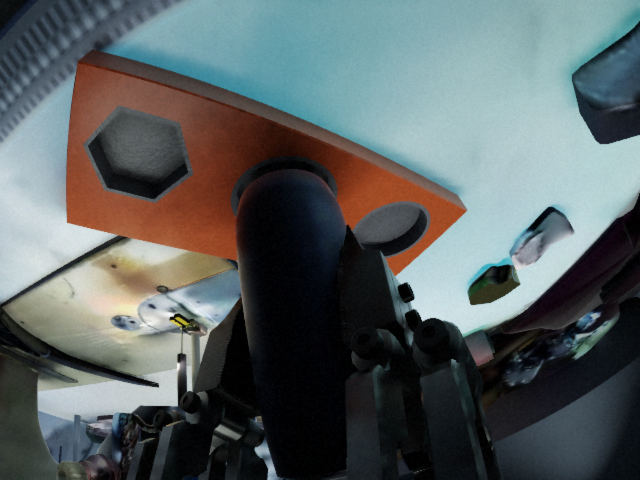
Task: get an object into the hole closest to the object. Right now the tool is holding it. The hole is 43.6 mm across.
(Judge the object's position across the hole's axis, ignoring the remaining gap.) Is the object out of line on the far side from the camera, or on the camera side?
On the camera side, 2.3 mm.
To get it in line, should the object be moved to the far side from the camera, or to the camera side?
To the far side from the camera, 2.3 mm.
